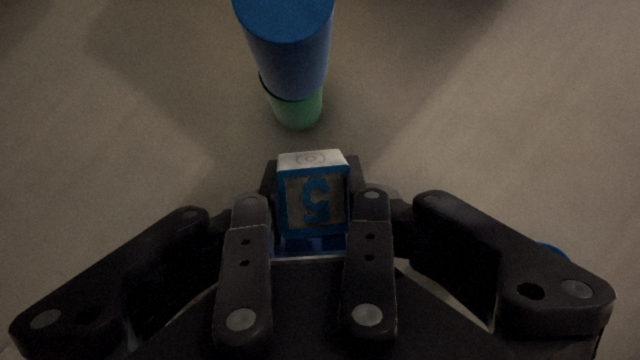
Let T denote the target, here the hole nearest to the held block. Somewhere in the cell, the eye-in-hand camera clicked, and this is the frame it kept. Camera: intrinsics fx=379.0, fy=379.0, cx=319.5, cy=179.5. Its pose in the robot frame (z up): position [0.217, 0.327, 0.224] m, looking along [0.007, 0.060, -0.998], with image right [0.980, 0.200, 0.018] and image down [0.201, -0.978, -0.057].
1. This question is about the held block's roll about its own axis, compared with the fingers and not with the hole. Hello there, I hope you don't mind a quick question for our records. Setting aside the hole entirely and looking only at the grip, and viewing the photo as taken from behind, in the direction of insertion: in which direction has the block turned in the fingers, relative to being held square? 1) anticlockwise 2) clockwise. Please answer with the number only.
1
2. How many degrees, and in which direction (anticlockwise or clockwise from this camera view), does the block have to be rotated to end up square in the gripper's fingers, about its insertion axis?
5°, clockwise
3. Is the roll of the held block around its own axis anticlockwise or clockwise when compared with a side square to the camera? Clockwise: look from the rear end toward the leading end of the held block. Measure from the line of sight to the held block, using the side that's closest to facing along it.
anticlockwise
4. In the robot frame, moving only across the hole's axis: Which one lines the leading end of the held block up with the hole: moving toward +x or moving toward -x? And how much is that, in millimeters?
-x, 0.6 mm
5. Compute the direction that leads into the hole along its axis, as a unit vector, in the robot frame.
[0.20, -0.81, -0.55]
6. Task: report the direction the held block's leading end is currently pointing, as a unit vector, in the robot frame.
[0.27, -0.90, -0.35]
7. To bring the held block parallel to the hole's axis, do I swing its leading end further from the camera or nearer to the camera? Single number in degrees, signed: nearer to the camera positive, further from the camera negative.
-13
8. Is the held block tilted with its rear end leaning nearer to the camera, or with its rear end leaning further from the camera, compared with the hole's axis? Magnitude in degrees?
further, 13°
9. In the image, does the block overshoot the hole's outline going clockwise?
No.
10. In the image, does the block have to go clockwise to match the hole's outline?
Yes.
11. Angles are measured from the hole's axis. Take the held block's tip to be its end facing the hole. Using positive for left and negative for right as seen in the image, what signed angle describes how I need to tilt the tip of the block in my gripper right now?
3°
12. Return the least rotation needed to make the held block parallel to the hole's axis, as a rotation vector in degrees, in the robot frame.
[12, 4, -2]
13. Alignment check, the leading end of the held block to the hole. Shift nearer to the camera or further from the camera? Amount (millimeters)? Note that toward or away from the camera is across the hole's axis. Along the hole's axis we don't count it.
further, 2.6 mm
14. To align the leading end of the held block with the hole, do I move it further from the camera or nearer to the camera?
further
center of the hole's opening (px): [315, 228]
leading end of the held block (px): [315, 222]
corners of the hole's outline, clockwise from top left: [283, 210], [345, 208], [351, 250], [279, 252]
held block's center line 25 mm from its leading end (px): [311, 169]
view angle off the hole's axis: 53°
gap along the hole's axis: 5.6 mm
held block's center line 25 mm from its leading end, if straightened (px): [314, 173]
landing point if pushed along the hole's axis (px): [315, 232]
